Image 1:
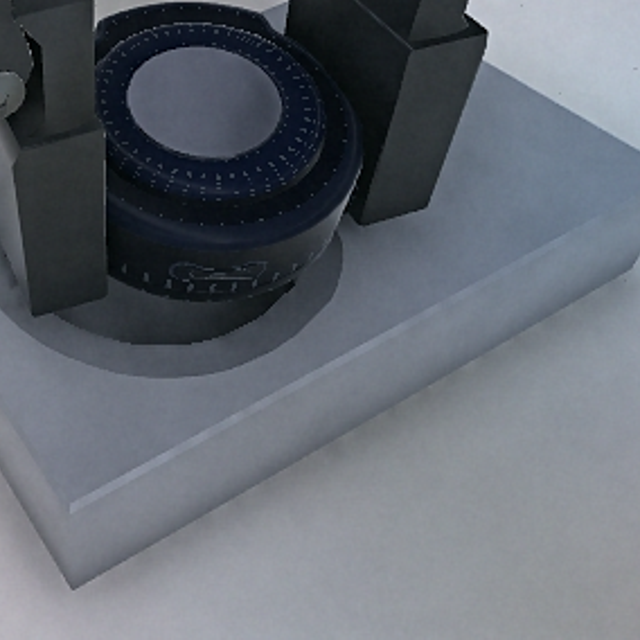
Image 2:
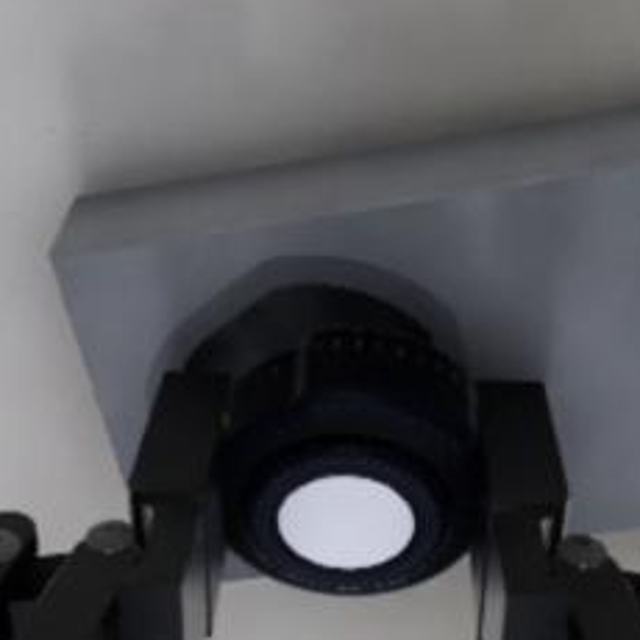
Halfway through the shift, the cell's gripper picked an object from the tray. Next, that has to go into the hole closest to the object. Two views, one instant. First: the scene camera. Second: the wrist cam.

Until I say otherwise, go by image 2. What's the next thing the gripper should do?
Tilt the object's rear end 9° toward the viewer, pivoting on its leading end. Shift the object 4.3 mm to the left and 0.6 mm away from the viewer. Then slide it straight in.
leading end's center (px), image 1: [186, 172]
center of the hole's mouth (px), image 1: [147, 219]
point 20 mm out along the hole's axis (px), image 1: [154, 66]
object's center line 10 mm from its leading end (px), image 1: [199, 107]
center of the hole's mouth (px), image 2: [314, 410]
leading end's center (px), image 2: [352, 433]
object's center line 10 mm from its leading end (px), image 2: [349, 502]
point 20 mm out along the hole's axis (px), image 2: [306, 525]
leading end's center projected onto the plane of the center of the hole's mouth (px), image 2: [353, 407]
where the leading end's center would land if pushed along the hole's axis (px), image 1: [183, 206]
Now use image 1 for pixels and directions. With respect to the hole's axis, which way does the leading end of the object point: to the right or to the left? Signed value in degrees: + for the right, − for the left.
-4
